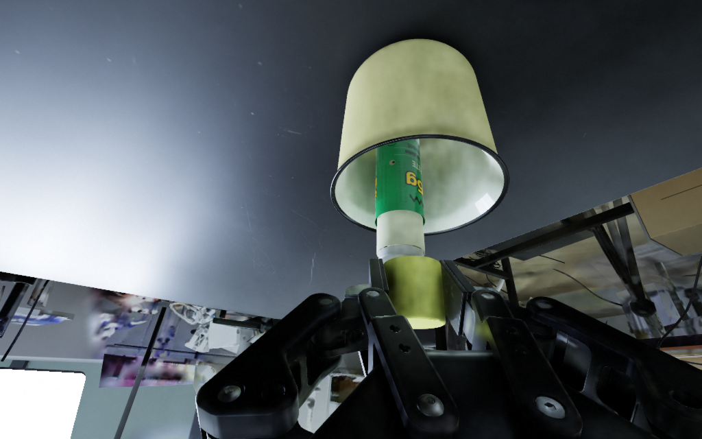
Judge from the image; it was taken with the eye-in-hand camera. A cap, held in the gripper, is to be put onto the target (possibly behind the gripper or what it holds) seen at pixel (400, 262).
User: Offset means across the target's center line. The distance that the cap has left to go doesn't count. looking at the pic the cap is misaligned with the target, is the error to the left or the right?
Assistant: to the right
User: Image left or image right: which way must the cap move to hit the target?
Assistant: Image left
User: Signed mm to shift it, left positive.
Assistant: 5.6 mm
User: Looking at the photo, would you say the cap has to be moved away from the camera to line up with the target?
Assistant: Yes
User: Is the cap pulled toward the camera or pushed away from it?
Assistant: pulled
